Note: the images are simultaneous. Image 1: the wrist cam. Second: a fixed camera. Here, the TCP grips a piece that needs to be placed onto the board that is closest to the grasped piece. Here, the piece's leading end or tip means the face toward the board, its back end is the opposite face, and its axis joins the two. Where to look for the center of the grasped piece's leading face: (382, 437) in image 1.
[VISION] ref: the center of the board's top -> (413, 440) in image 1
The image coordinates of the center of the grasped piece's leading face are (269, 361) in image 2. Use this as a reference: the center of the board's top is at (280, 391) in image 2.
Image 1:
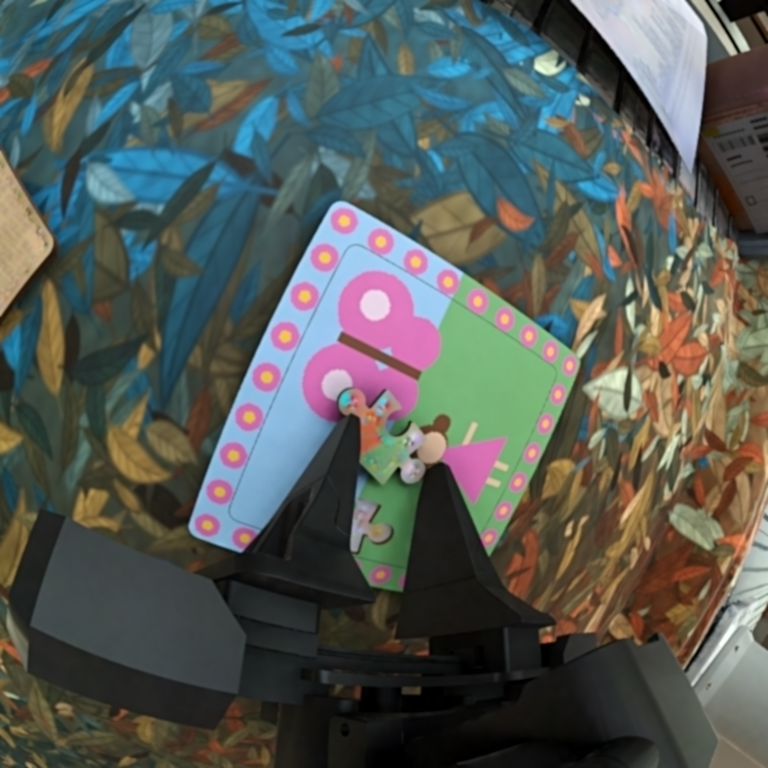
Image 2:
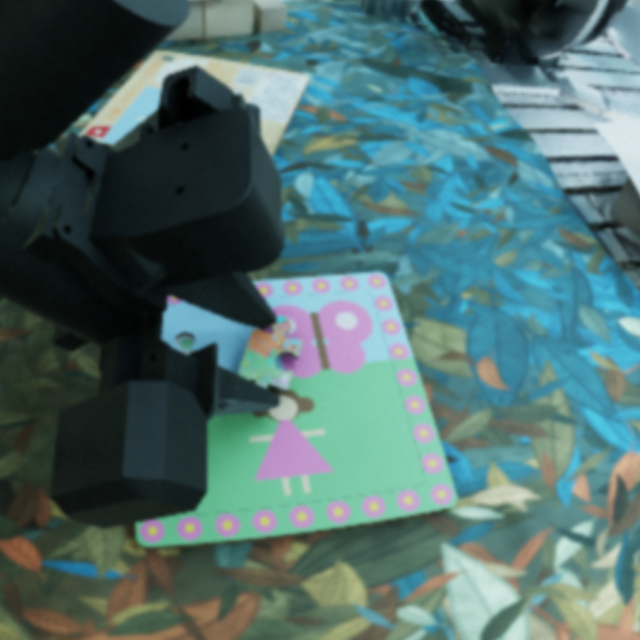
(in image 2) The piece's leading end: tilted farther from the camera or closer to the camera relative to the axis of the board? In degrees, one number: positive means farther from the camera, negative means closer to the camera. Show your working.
If it were straight, the piece would be seen about 33° from end-on
It's seen about 27° from end-on
Its back end leans 33 - 27 = 6° closer to the camera, so its leading end points farther from the camera
Answer: +6
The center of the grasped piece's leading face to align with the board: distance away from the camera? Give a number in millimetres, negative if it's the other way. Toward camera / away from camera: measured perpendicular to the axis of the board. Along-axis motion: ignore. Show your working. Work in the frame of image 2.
Image 2: leading end at (269, 361), board at (280, 391)
Image 1: leading end at (382, 437), board at (413, 440)
Let g be the gap along the axis, d the offset away from image 2's camera, and s the offset to the right in image 2
s ≈ -6.3 mm
In image 2 it looks 14.8 mm out along the axis: 0.51 g + 0.86 d + 0.02 s = 14.8
In image 1 it looks -10.7 mm out along the axis: 0.48 g - 0.88 d = -10.7
Solving: g = 4.6 mm, d = 14.6 mm
Answer: -14.6
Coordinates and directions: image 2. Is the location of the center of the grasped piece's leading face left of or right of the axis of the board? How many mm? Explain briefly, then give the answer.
Leading end at (269, 361), board at (280, 391)
Gap along the axis ≈ 4.5 mm
Pushed straight on, it lands at (269, 366)
Its miss has a component of 12.5 px left
Scale that way ≈ 1.98 px/mm
Offset = 12.5 / 1.98 = 6.3 mm
Answer: Left, 6.3 mm
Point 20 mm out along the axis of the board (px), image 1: (434, 455)
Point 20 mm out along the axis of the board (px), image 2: (282, 370)
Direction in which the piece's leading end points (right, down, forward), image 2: [-0.07, 0.60, 0.80]
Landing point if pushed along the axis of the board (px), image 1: (379, 434)
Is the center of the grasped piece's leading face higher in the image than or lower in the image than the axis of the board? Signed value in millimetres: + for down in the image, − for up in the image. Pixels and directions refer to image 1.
-4.2
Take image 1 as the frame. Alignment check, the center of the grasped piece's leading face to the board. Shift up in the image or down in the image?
Down
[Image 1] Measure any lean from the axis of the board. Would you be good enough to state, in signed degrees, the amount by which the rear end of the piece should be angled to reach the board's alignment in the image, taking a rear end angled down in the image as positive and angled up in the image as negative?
-4°
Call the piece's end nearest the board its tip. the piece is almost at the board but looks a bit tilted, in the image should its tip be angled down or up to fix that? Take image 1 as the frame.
its tip should be angled down.
